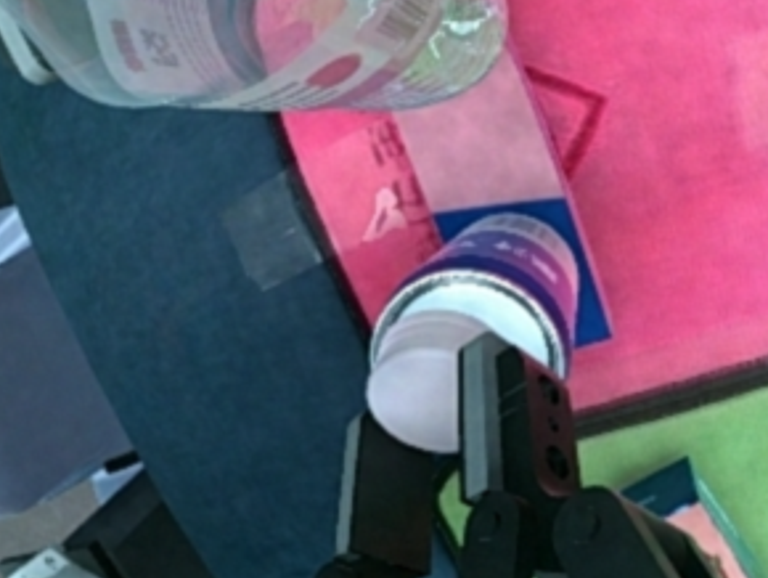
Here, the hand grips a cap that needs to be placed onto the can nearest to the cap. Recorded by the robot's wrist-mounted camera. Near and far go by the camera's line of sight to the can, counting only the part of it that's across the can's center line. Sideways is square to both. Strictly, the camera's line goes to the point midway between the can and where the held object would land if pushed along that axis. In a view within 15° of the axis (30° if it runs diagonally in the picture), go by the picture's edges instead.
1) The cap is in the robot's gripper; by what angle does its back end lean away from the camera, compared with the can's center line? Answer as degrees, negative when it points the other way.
+16
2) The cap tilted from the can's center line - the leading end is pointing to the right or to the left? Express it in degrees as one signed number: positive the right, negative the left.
-11
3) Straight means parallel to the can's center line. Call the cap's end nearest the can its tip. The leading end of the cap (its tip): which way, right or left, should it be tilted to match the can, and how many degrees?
Right, 11°
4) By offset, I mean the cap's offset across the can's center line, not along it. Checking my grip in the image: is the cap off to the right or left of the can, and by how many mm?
Left, 5 mm
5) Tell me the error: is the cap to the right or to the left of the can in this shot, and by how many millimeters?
To the left, 5 millimeters
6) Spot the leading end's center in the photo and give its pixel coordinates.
(445,363)
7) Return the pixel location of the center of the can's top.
(466,364)
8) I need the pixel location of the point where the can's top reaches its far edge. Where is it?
(430,427)
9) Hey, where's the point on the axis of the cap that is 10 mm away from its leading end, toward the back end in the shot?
(438,392)
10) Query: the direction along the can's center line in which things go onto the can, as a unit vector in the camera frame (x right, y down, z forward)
[0.16, -0.43, 0.89]
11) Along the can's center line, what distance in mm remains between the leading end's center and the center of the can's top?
11 mm
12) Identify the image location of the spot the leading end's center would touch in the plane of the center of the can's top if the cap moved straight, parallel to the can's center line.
(455,347)
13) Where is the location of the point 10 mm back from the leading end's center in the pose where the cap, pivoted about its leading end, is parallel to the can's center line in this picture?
(436,379)
